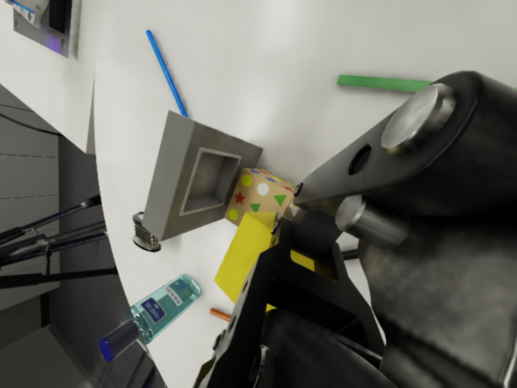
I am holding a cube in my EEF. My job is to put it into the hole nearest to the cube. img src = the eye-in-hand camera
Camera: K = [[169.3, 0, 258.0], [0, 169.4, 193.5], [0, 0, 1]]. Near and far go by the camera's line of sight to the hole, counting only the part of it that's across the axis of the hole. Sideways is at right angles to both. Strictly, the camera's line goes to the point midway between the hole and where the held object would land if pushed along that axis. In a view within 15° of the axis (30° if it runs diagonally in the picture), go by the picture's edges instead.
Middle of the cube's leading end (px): (250,241)
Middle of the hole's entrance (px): (214,182)
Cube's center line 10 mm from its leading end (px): (260,249)
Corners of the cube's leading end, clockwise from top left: (244,210), (278,211), (254,261), (212,280)
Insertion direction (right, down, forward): [-0.83, -0.46, 0.33]
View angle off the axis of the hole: 56°
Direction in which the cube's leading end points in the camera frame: [-0.76, -0.43, 0.49]
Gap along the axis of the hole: 0.056 m
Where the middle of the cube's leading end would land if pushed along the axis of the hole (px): (196,204)
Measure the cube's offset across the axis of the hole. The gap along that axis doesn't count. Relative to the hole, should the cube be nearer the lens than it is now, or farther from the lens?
Farther
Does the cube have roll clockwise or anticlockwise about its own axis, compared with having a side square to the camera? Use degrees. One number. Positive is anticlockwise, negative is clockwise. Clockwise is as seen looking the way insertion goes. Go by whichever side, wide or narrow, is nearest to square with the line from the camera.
25
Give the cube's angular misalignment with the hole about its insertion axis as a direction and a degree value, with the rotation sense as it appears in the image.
clockwise 7 deg
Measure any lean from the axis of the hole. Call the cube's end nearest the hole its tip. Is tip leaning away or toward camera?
away
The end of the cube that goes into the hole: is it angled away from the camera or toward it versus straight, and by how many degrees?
Away from the camera, 10°
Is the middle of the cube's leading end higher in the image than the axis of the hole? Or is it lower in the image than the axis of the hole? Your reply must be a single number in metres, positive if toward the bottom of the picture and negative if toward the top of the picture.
0.024
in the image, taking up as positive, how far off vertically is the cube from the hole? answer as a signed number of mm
-24 mm
